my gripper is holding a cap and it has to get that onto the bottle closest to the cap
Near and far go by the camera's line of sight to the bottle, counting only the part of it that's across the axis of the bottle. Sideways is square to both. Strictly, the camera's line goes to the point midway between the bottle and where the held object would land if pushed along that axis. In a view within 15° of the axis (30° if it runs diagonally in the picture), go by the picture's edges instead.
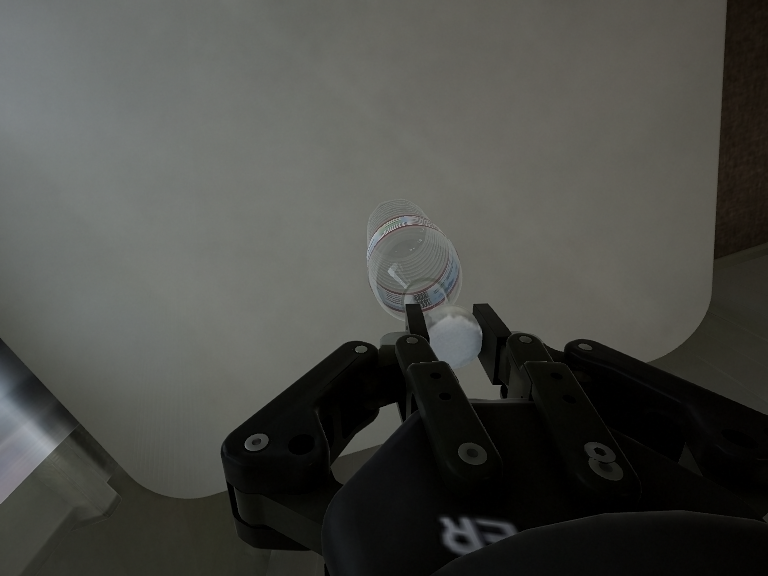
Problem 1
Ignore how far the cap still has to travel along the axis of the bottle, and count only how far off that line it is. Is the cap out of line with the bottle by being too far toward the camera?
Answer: No

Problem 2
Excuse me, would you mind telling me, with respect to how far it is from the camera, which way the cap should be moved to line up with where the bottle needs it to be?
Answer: Nearer the camera

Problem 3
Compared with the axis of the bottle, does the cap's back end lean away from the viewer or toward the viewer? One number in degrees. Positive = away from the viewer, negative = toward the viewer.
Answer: -6.3

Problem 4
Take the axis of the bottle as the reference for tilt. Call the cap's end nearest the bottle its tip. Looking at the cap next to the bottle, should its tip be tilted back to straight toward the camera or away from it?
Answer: Its tip should be tilted back toward the camera.

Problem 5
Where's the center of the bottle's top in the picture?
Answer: (428, 308)

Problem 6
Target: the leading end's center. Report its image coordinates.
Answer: (447, 331)

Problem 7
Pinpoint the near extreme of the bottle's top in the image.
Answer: (421, 291)

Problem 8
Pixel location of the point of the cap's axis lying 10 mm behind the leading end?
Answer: (452, 341)

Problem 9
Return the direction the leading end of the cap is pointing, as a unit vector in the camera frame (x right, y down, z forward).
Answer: [-0.01, -0.30, 0.95]

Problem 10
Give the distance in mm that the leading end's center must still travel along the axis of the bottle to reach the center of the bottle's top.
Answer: 24.0 mm

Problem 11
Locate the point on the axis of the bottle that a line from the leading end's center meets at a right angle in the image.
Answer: (437, 331)

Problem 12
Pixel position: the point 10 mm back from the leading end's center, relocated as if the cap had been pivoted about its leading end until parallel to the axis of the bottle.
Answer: (453, 343)

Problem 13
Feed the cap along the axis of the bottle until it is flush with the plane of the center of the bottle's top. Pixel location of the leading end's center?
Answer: (437, 309)
